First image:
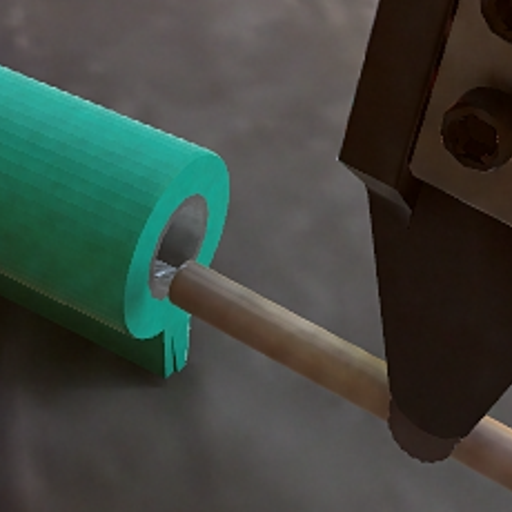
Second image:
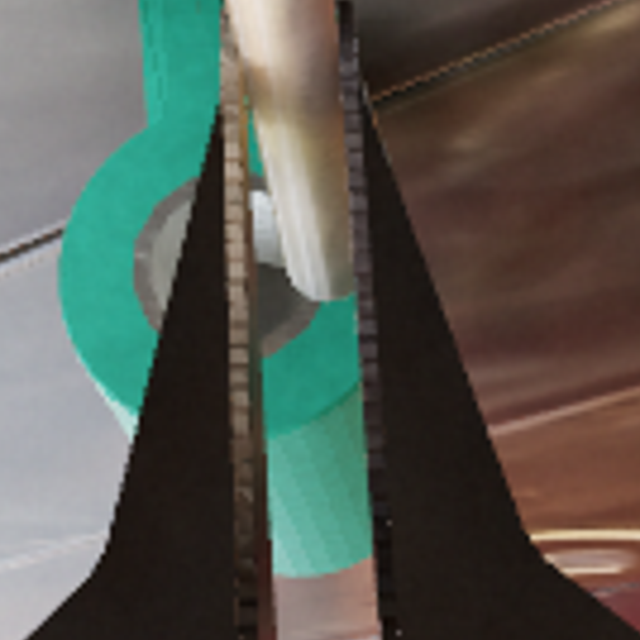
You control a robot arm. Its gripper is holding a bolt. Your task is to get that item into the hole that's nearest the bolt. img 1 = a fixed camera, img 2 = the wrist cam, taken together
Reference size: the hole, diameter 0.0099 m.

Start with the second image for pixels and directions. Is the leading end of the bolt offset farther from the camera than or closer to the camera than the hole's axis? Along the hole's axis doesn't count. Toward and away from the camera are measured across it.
Closer
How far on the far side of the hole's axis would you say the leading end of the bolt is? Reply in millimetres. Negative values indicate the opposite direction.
-3.2
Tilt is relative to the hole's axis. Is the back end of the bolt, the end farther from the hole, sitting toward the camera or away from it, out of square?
Away from it
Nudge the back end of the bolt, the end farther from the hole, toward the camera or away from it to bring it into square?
Toward the camera
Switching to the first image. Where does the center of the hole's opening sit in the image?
(179, 247)
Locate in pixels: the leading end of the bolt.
(179, 280)
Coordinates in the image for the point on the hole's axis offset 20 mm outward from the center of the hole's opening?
(350, 323)
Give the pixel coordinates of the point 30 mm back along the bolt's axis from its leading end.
(453, 428)
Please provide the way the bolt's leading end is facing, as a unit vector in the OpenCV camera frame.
[-0.81, -0.39, 0.45]
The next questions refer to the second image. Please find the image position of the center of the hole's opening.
(230, 265)
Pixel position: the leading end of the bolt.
(328, 264)
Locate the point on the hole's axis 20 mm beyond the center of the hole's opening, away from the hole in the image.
(184, 151)
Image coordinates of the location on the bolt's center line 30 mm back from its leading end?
(286, 40)
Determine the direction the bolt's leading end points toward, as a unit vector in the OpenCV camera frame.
[0.16, 0.47, 0.87]
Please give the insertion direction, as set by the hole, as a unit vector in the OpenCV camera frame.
[0.19, 0.41, 0.89]
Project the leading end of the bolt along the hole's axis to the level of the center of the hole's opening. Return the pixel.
(334, 283)
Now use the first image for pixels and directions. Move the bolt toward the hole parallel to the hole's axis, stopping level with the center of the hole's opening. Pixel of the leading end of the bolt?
(148, 265)
